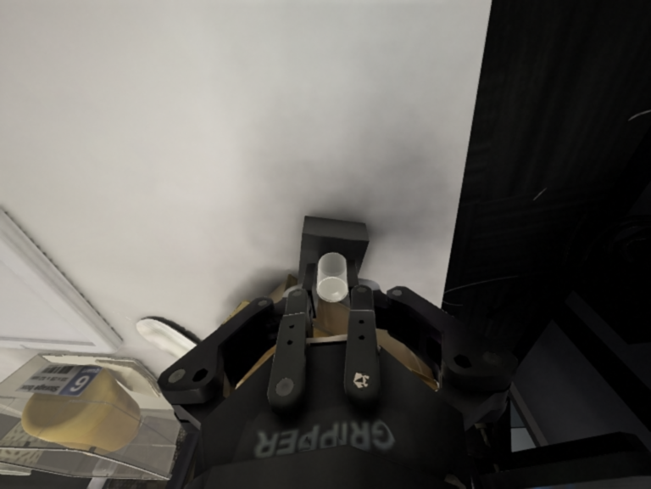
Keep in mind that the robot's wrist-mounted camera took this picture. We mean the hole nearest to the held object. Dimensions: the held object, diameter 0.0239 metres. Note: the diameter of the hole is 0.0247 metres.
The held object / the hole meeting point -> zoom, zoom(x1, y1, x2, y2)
zoom(280, 240, 380, 340)
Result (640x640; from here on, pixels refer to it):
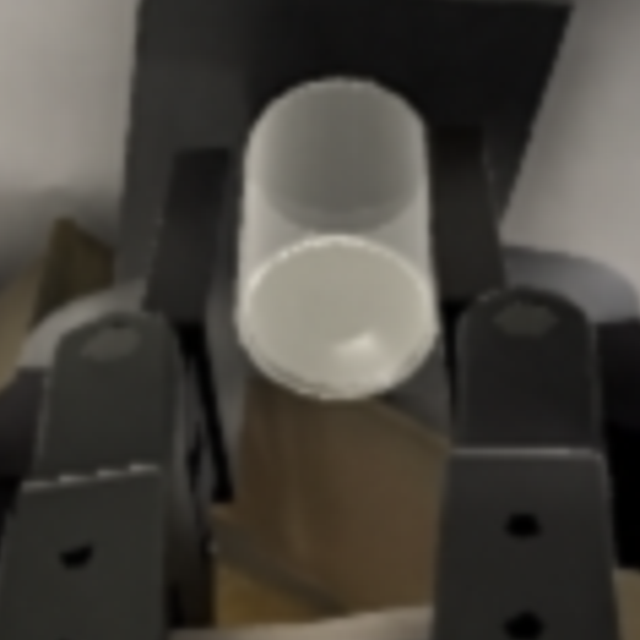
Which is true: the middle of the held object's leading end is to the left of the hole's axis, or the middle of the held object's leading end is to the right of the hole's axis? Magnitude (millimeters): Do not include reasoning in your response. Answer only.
0 mm
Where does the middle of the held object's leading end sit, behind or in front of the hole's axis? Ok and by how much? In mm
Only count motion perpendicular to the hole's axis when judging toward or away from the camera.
2 mm in front
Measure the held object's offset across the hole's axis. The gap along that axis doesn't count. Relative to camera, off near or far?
Near
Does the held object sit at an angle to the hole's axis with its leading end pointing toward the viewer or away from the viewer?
Away
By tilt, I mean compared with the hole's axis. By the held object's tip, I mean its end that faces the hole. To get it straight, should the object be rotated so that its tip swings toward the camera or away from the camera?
Toward the camera
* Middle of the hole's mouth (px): (340, 146)
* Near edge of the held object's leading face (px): (338, 78)
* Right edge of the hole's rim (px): (434, 145)
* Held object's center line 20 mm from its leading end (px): (337, 251)
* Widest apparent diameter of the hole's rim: 188 px
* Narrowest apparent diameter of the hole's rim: 136 px
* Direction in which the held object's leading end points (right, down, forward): [0.04, -0.43, 0.90]
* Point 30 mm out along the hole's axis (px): (343, 329)
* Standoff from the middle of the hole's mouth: 5 mm
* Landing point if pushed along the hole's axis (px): (339, 136)
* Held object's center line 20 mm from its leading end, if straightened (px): (341, 282)
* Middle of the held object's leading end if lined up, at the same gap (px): (340, 172)
